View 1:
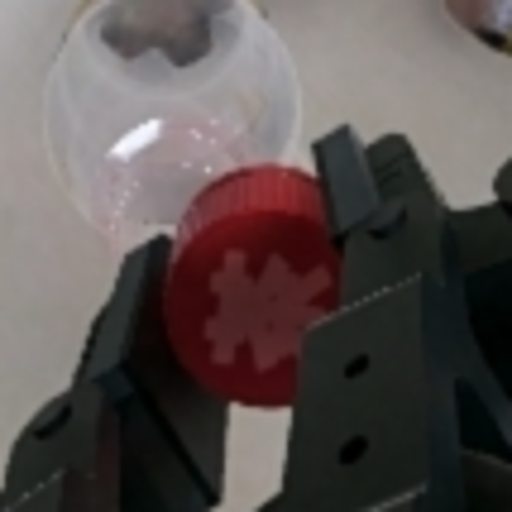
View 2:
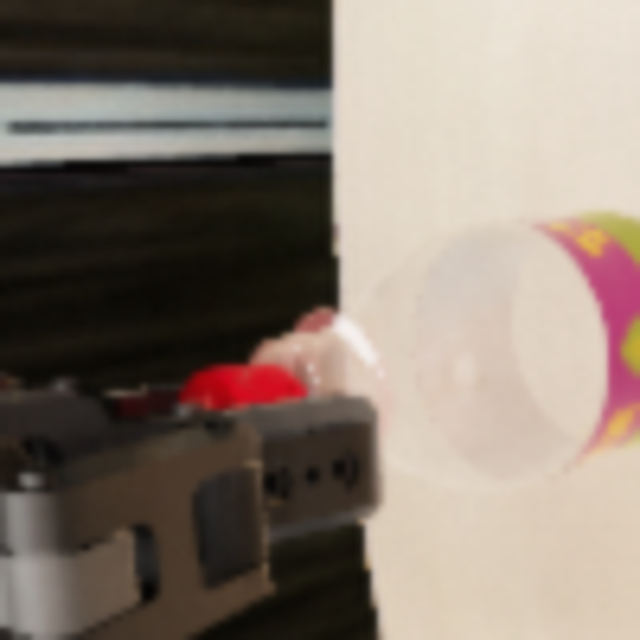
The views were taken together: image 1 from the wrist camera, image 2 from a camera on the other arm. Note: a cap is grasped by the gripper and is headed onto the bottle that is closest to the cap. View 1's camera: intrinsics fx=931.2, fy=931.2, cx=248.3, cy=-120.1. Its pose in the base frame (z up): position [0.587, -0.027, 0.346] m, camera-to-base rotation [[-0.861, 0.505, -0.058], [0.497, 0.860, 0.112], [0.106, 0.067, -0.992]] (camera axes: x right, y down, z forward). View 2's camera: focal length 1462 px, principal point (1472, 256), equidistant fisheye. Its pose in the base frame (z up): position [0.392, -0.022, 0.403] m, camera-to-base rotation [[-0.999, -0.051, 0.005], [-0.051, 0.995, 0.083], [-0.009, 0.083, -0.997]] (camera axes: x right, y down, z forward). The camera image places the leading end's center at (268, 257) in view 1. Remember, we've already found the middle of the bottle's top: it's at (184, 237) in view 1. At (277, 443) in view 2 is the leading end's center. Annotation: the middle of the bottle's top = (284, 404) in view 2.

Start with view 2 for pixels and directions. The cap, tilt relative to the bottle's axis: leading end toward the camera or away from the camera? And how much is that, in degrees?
Toward, 4.9 degrees

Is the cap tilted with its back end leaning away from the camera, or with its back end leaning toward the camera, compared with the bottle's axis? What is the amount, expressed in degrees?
Away, 4.9 degrees

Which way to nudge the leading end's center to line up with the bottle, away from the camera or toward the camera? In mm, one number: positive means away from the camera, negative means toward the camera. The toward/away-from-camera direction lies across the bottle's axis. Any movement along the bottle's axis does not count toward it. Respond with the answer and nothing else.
10.6

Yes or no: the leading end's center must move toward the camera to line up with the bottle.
No

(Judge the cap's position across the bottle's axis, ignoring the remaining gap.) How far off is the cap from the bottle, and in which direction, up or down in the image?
6.7 mm down

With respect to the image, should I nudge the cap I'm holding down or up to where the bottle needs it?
up

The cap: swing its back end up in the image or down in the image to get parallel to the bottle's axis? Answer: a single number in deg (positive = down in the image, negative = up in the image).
5.0
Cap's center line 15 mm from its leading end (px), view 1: (269, 309)
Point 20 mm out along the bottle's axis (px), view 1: (189, 299)
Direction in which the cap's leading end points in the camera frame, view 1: [0.02, -0.07, 1.00]
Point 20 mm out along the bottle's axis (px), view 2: (214, 422)
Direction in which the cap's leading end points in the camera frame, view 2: [0.11, -0.02, 0.99]
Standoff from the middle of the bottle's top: 14.0 mm
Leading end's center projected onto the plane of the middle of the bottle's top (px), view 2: (326, 430)
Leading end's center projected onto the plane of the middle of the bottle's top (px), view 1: (257, 218)
